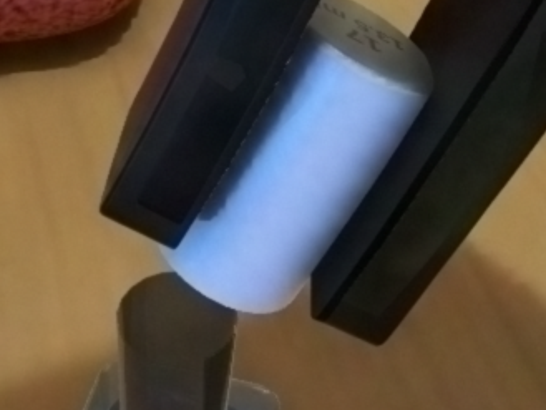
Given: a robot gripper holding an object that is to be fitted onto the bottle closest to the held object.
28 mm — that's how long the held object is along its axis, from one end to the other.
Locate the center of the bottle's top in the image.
(176, 315)
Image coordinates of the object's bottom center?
(226, 251)
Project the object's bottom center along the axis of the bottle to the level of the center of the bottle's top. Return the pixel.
(223, 296)
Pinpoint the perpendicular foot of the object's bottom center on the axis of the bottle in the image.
(178, 271)
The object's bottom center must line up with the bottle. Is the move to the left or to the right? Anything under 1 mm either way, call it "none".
left
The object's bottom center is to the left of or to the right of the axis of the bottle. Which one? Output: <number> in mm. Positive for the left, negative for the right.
-4.9
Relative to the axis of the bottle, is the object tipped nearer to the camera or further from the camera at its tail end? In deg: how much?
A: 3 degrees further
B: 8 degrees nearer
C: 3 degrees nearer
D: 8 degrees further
D
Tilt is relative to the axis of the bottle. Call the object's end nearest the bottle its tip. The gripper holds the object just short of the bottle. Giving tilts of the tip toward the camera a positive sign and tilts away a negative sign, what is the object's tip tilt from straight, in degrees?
+8°
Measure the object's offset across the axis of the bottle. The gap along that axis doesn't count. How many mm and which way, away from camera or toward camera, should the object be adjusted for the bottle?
3.1 mm toward the camera.
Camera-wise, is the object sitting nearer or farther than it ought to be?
farther
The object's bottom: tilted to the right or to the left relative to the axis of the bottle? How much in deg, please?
left, 25 degrees
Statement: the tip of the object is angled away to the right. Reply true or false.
false
